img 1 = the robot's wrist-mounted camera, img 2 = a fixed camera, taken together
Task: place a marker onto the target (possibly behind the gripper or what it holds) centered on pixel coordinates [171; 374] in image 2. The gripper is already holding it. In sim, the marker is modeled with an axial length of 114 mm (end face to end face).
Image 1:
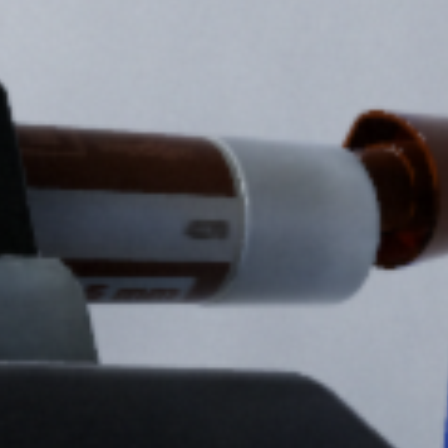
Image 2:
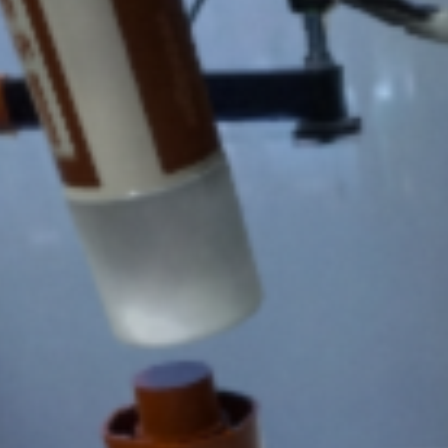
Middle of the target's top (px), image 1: (345, 192)
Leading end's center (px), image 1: (327, 223)
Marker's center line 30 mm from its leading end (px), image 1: (83, 215)
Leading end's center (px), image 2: (189, 314)
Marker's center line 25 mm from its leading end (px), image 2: (118, 84)
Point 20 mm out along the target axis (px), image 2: (133, 194)
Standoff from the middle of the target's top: 5.7 mm
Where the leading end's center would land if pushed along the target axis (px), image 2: (198, 362)
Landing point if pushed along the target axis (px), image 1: (365, 220)
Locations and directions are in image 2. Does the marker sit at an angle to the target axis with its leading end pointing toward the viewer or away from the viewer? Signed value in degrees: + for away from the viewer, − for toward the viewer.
4.0
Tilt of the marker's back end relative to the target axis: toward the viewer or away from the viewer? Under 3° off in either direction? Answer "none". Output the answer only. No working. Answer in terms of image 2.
Toward
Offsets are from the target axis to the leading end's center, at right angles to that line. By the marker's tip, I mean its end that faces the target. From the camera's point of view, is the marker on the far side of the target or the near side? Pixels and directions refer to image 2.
The far side
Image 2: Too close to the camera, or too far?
Too far.
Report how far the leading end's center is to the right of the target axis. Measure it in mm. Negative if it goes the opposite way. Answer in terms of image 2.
3.3
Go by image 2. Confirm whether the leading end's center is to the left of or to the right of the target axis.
Right
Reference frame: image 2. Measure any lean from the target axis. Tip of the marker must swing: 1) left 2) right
1
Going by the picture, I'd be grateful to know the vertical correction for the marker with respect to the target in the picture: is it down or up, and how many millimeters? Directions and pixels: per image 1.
Up, 3.4 mm
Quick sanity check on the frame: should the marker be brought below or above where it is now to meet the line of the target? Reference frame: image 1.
Above
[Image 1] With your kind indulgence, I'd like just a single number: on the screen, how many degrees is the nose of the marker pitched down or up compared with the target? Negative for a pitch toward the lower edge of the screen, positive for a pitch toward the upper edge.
-6.0°
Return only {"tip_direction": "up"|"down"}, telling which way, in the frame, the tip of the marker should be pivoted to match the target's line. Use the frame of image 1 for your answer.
{"tip_direction": "up"}
